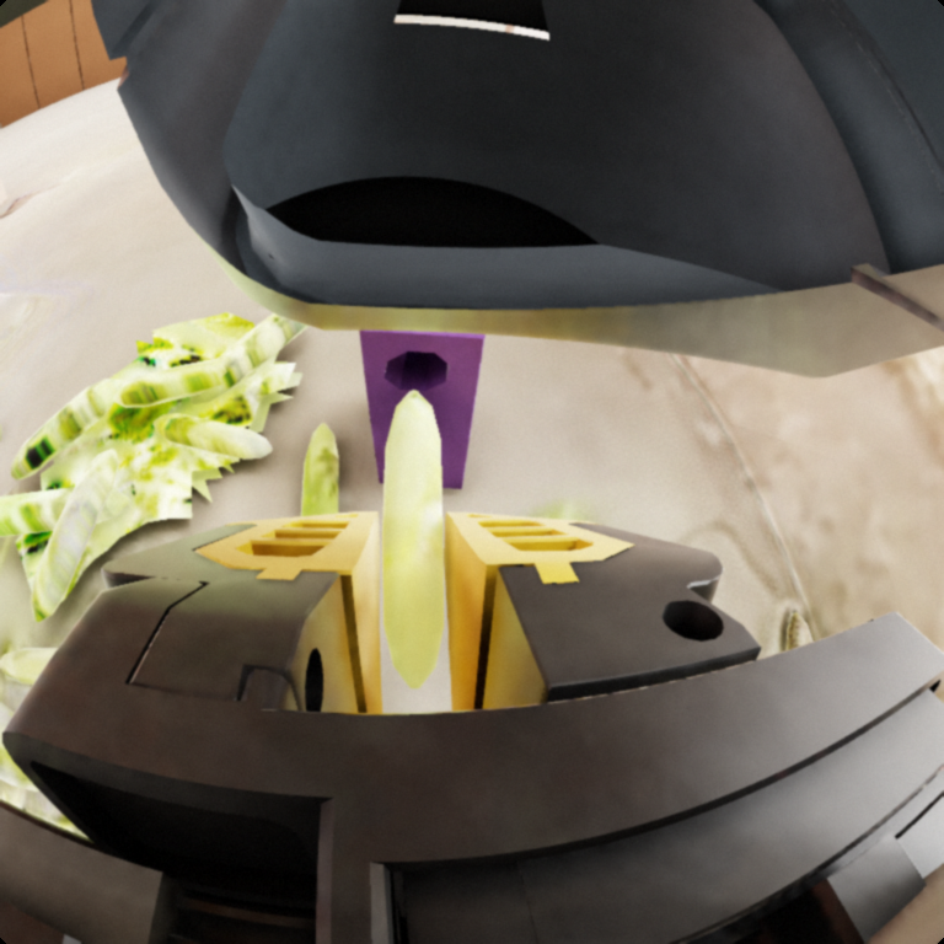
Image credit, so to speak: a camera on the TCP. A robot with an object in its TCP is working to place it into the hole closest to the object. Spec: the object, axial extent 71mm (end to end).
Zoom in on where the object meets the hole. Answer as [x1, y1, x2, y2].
[290, 280, 570, 560]
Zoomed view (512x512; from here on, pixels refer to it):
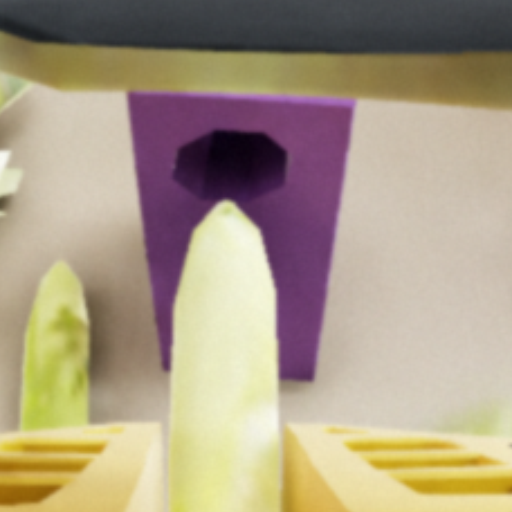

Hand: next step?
Swing the object's rear end 6 degrees left and 14 degrees toward the camera, pivoting on its leading end. Then push it straight in.

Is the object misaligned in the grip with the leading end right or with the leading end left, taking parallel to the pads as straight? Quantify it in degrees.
0 degrees

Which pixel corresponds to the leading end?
(225, 203)

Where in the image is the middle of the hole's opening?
(231, 167)

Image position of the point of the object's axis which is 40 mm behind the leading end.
(223, 494)

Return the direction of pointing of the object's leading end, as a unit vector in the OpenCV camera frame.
[-0.03, -0.95, 0.30]

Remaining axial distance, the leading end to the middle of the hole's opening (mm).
7.1 mm

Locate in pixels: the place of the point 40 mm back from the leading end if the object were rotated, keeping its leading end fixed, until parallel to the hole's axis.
(192, 470)

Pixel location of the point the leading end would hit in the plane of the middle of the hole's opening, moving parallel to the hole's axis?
(231, 167)
